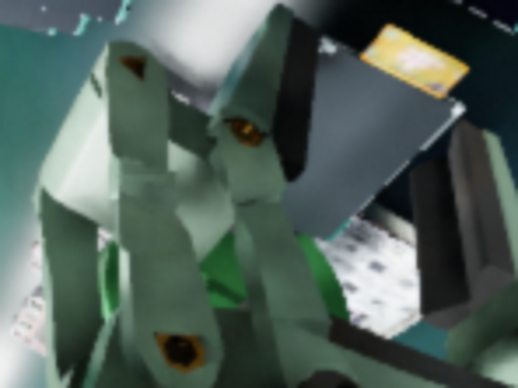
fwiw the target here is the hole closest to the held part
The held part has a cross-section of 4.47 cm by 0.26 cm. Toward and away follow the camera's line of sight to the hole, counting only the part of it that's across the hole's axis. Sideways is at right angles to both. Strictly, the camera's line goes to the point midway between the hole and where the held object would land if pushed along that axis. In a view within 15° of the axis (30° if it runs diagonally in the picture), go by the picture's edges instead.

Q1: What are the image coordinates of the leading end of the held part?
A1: (266, 222)
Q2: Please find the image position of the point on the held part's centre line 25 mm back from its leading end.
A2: (316, 168)
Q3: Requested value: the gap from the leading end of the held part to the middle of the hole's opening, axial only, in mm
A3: 6
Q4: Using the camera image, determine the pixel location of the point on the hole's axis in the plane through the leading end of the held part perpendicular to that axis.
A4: (249, 290)
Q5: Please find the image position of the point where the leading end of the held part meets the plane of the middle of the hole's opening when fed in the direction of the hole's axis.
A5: (255, 232)
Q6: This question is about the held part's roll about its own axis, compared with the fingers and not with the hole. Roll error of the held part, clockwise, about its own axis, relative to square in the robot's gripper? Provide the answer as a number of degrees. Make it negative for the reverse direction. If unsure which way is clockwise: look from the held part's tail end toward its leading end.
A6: -12.9
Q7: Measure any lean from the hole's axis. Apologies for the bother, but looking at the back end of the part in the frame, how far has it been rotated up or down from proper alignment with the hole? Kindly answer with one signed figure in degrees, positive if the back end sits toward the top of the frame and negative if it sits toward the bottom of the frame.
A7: +2.5°
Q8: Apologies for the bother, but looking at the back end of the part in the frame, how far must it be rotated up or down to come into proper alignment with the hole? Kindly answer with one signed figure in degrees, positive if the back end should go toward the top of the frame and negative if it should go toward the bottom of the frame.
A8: -2.5°
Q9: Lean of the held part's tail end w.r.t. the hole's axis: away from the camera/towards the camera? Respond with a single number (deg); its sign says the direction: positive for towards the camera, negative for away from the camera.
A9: -6.2
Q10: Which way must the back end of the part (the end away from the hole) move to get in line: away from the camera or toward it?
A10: Toward it
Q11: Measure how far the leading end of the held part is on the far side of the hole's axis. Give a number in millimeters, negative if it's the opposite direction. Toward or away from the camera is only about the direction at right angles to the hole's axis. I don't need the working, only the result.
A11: 21
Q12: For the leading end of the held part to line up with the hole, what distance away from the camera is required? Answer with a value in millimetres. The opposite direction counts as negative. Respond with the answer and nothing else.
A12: -21
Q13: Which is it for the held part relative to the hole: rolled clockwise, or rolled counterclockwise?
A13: counterclockwise
